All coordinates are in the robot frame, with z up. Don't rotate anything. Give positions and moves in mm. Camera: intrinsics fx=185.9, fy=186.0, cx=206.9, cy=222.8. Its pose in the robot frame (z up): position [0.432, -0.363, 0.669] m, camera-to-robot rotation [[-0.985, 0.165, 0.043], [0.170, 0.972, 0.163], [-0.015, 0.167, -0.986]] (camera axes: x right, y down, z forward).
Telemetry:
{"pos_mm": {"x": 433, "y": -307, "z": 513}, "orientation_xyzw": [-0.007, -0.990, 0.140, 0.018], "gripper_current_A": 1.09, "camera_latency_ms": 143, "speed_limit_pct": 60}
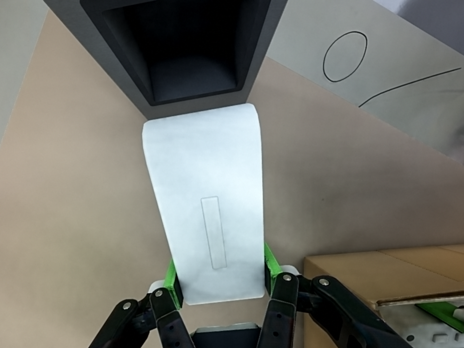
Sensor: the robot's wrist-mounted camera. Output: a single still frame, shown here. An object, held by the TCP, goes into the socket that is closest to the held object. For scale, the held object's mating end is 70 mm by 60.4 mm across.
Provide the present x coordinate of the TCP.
433 mm
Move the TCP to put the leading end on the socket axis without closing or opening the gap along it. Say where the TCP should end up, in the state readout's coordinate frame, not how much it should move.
{"x": 433, "y": -307, "z": 518}
